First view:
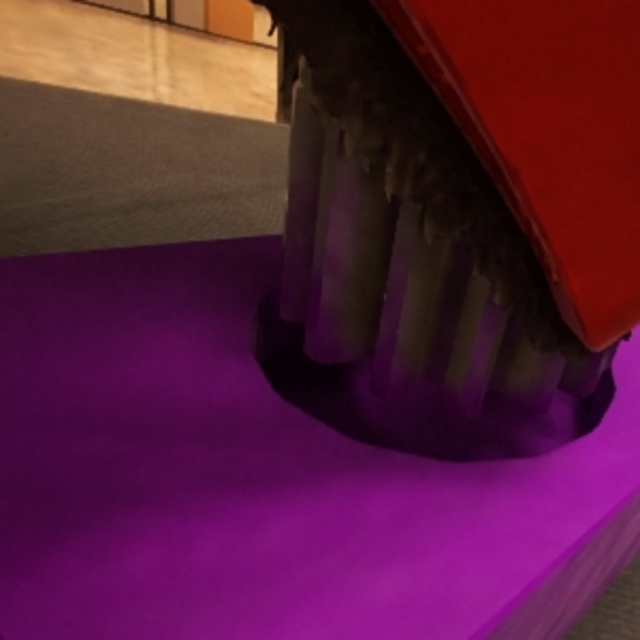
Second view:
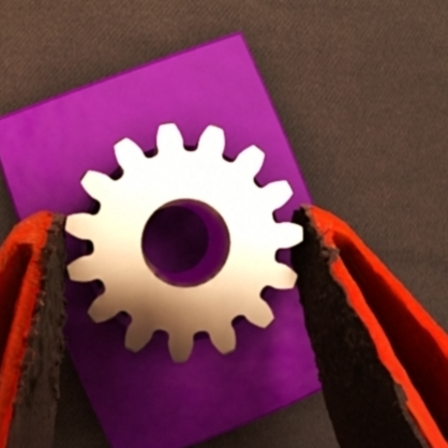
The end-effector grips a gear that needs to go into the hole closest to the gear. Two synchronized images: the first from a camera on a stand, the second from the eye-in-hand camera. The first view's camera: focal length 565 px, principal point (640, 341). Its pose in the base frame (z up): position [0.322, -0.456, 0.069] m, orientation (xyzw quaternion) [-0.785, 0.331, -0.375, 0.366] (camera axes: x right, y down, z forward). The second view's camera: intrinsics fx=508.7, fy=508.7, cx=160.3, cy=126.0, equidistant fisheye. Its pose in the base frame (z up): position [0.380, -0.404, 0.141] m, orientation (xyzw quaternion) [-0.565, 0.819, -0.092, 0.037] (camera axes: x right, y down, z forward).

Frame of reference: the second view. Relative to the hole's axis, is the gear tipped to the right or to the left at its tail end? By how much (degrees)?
0.3° right

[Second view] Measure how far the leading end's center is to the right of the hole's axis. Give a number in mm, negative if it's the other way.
-1.8

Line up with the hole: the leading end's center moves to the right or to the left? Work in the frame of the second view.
right

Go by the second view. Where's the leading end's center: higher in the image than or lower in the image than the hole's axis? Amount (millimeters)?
1.2 mm higher
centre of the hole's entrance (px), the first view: (454, 340)
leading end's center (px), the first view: (462, 317)
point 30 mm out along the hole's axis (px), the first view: (508, 117)
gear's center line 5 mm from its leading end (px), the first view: (469, 285)
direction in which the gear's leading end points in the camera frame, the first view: [-0.35, 0.82, 0.45]
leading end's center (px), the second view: (174, 239)
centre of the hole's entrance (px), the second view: (182, 244)
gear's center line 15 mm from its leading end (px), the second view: (180, 241)
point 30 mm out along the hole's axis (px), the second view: (197, 250)
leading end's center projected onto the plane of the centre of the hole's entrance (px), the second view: (174, 238)
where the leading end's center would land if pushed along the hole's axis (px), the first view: (458, 332)
